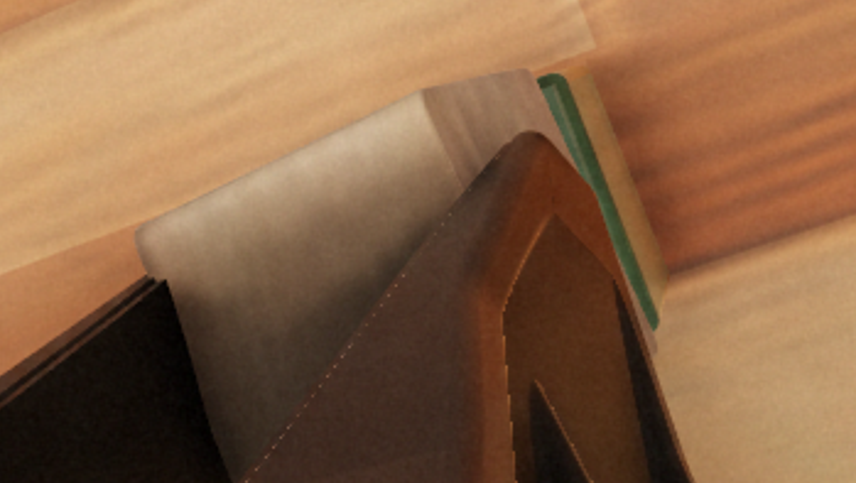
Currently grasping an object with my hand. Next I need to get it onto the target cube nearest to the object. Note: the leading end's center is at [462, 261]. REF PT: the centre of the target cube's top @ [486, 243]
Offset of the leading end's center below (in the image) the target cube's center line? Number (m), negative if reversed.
0.000

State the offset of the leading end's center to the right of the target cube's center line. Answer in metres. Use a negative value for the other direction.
0.000

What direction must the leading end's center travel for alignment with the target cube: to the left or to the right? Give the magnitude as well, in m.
0.000 m

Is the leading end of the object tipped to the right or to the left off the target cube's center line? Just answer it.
Right

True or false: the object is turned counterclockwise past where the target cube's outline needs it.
True

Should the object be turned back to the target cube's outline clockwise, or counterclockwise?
clockwise

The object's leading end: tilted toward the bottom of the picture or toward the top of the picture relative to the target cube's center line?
Up

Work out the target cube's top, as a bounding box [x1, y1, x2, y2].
[320, 67, 664, 413]

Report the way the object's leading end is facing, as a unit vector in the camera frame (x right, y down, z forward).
[0.42, -0.04, 0.91]

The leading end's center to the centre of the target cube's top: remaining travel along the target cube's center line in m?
Unclear when looking along the axis: roughly 0.009 to 0.026 m. A look from the side would settle it.

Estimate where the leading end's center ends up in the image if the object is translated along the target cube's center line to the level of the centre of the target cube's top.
[484, 239]
